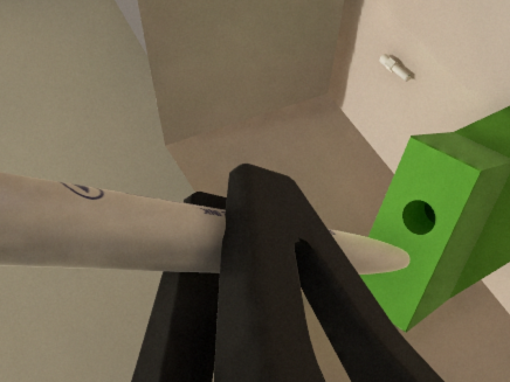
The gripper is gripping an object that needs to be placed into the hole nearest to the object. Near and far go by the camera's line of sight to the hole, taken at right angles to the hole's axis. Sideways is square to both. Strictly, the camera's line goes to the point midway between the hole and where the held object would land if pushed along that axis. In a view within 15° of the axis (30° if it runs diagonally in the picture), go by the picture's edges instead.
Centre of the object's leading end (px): [402, 259]
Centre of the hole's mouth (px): [418, 217]
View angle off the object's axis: 26°
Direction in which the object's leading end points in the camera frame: [0.60, 0.21, 0.77]
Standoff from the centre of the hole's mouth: 13.1 mm
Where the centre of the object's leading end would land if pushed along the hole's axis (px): [422, 249]
